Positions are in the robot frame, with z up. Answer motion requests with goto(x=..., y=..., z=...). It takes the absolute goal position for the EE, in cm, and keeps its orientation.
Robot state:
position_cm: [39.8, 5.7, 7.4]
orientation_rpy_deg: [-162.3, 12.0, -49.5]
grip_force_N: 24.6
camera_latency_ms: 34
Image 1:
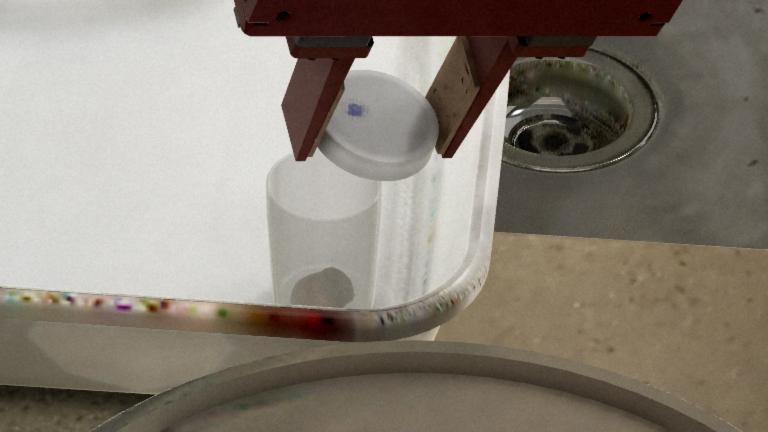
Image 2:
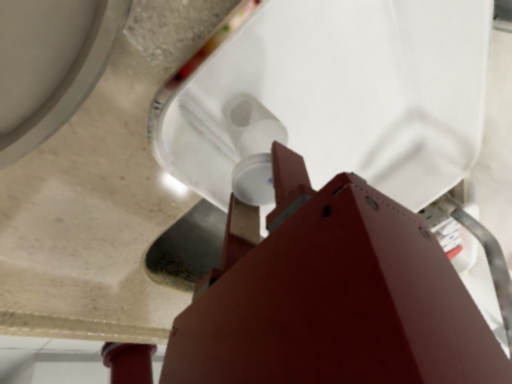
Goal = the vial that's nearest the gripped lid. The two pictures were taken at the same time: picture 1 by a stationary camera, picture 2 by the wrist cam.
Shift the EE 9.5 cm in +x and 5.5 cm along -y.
goto(x=49.3, y=0.2, z=7.4)
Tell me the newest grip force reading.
24.6 N
